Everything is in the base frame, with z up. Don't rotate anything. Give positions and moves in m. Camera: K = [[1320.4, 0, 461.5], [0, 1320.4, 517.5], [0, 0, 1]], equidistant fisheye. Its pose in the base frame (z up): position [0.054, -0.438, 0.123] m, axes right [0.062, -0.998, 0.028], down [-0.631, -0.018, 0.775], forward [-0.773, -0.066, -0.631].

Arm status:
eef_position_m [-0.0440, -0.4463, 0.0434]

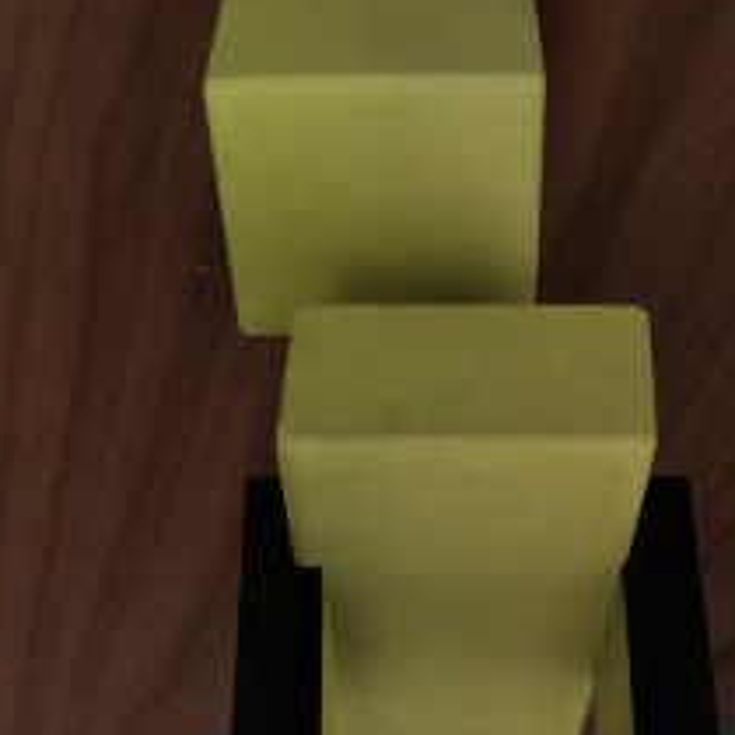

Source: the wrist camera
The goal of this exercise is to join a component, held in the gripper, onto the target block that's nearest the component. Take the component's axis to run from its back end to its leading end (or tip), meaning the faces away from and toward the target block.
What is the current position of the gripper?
[-0.0440, -0.4463, 0.0434]
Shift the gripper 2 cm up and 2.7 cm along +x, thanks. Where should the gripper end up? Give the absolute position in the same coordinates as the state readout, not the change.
[-0.0170, -0.4463, 0.0634]
